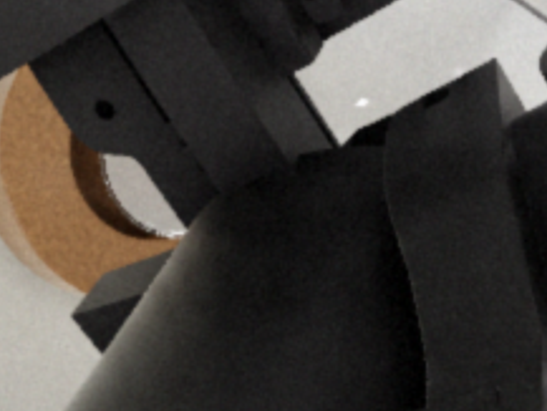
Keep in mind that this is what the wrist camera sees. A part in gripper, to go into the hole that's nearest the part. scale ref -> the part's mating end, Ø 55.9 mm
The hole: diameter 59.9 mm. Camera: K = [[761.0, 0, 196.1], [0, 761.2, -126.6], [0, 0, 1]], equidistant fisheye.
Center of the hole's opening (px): (153,152)
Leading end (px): (174,156)
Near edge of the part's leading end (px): (99,169)
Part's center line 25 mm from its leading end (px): (212,149)
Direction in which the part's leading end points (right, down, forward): [-0.49, 0.40, 0.77]
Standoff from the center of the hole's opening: 0.3 mm
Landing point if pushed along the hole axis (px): (174,156)
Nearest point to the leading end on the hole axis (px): (154,152)
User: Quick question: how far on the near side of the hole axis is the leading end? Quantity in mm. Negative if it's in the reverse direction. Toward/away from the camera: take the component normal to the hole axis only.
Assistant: -7.3
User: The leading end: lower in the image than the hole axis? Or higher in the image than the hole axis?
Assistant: Lower
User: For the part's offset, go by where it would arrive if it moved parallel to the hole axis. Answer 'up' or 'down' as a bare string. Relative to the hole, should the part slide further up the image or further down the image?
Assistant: up
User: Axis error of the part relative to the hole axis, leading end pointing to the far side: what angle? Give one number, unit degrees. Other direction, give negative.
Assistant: 0
